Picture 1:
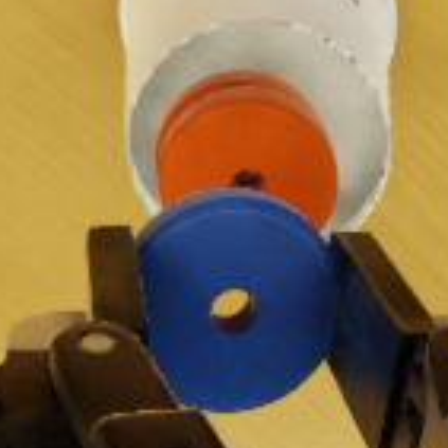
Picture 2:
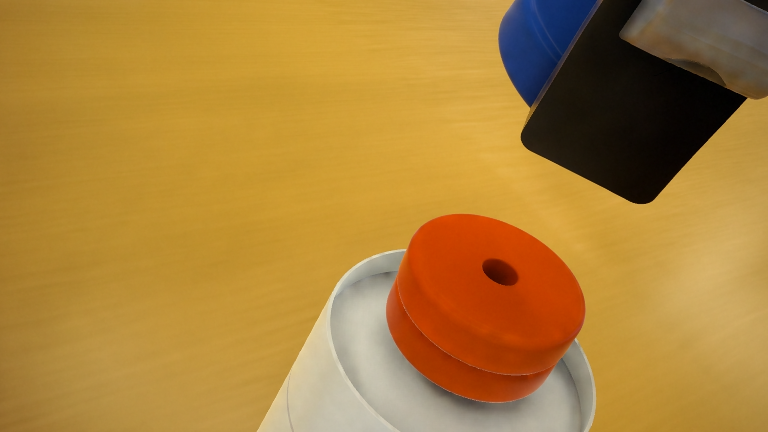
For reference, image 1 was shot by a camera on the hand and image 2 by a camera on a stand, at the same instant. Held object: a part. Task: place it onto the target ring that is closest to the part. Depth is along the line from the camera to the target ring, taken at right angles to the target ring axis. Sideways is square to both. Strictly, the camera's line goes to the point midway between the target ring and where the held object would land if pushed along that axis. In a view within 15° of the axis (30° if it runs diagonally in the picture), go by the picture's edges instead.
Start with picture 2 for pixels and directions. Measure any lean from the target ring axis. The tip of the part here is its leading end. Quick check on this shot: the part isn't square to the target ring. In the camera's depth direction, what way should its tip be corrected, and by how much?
Toward the camera, 9.1°
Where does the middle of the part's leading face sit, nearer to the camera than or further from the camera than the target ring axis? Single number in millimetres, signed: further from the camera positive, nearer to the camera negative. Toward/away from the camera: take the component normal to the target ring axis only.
3.0
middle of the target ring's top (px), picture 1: (247, 187)
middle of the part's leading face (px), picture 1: (224, 292)
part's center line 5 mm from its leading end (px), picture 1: (229, 302)
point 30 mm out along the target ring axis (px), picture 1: (245, 258)
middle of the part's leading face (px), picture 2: (589, 86)
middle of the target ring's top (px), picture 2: (500, 271)
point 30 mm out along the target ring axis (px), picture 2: (568, 147)
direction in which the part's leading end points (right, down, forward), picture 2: [-0.42, 0.55, 0.72]
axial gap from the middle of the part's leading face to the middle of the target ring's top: 40.3 mm
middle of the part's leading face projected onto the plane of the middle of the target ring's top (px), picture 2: (497, 259)
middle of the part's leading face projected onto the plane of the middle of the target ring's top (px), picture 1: (231, 191)
